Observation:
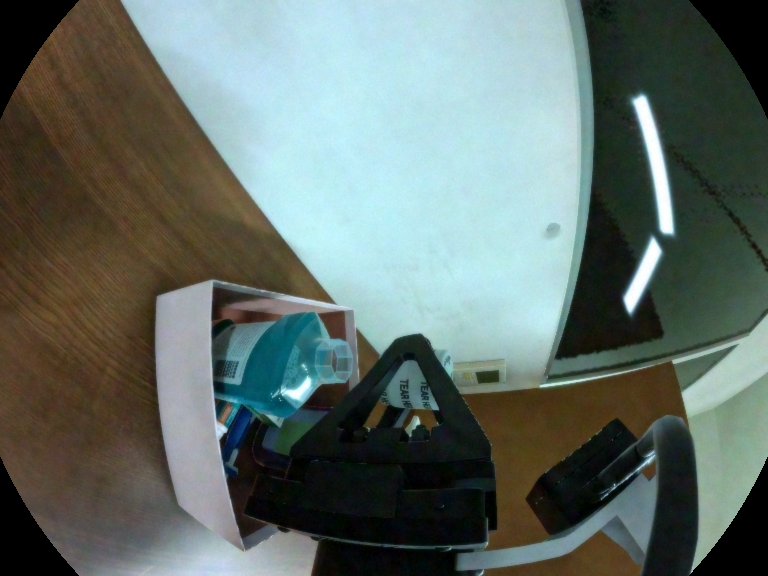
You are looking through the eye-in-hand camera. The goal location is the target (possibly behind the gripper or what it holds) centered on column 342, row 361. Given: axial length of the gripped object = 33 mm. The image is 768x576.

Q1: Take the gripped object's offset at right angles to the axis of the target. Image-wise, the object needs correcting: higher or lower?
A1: Higher

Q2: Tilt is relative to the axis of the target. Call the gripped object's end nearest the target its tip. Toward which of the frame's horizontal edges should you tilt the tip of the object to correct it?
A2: Toward the bottom edge

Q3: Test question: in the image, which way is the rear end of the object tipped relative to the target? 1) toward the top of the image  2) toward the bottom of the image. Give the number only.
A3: 2

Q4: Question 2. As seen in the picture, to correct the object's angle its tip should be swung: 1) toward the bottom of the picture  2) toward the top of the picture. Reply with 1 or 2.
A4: 1

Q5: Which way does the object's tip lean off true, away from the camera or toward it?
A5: Away

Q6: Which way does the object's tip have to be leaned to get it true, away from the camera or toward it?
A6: Toward

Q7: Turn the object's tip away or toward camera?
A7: toward
